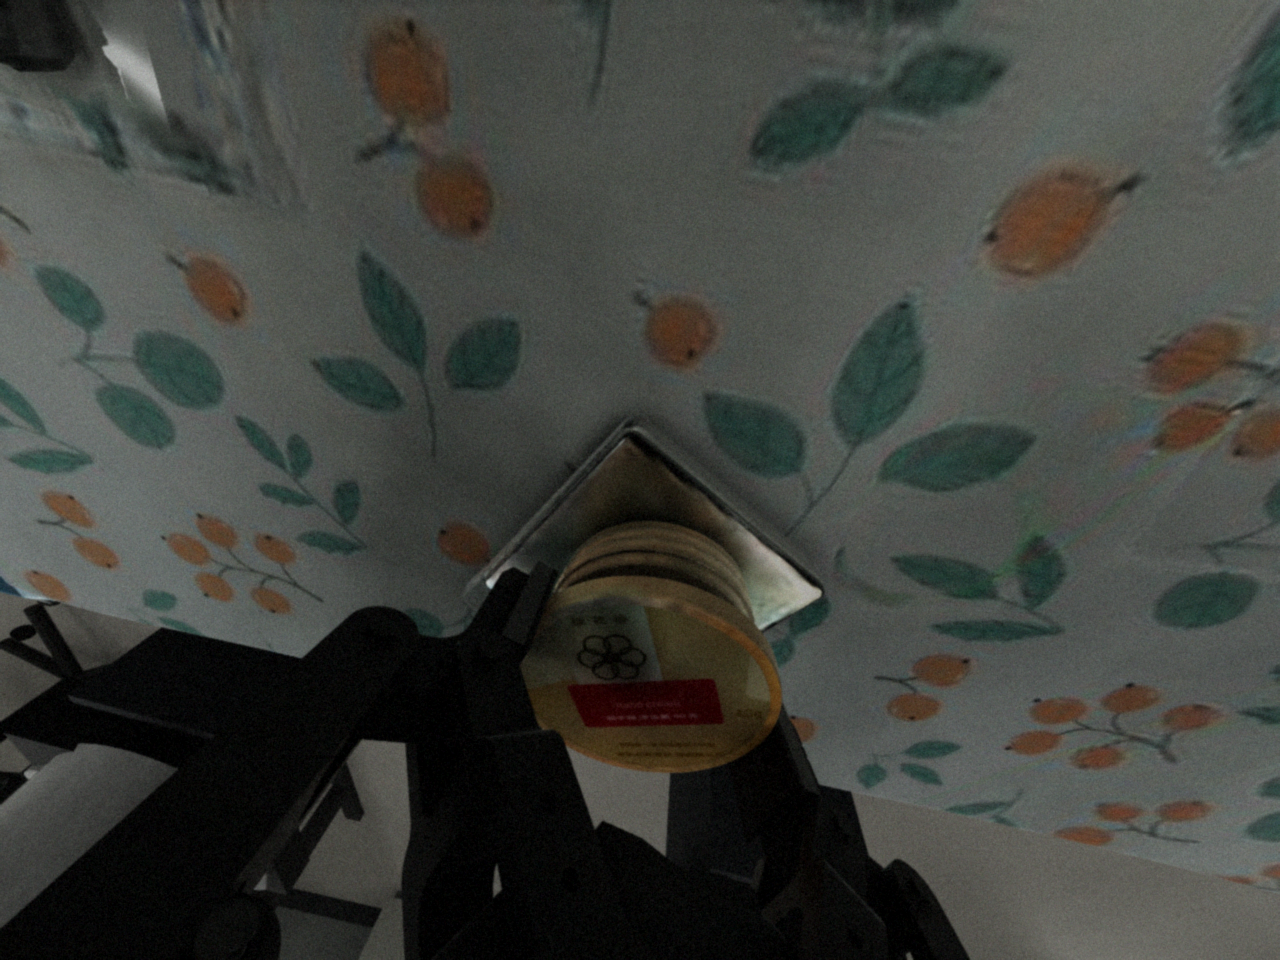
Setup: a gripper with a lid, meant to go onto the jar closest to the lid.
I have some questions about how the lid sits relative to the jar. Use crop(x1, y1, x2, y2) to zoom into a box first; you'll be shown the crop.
crop(400, 380, 830, 810)
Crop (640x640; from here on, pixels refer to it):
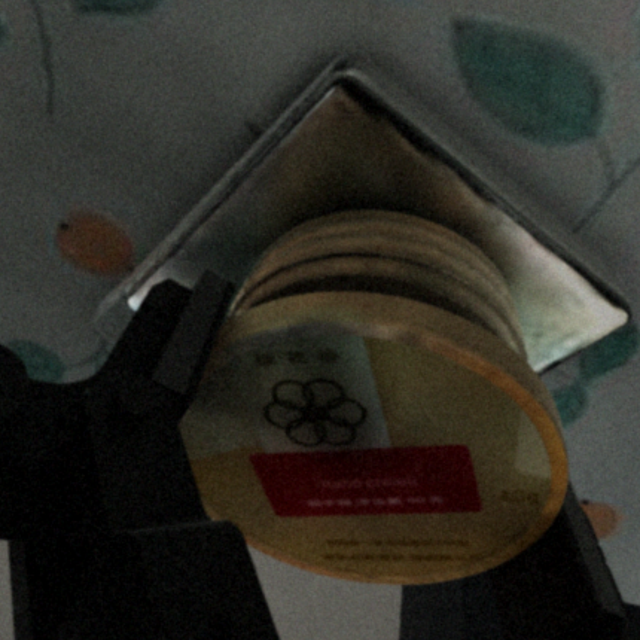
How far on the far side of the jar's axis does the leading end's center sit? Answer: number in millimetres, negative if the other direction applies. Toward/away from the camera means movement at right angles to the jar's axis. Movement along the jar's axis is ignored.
-12.5
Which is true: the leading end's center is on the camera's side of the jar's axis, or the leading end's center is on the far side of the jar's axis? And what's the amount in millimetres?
Camera's side, 12.5 mm
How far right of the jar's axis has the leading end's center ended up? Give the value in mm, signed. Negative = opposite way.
0.3
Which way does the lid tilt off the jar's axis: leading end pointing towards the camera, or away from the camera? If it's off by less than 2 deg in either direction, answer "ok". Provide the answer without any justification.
ok
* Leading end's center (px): (364, 438)
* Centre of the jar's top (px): (368, 394)
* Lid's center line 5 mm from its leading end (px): (361, 461)
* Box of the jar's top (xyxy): [217, 275, 525, 490]
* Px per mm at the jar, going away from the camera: 2.9
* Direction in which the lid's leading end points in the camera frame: [0.12, -0.47, 0.87]
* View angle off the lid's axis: 53 deg
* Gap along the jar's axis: 20.6 mm
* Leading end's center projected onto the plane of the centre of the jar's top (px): (374, 357)
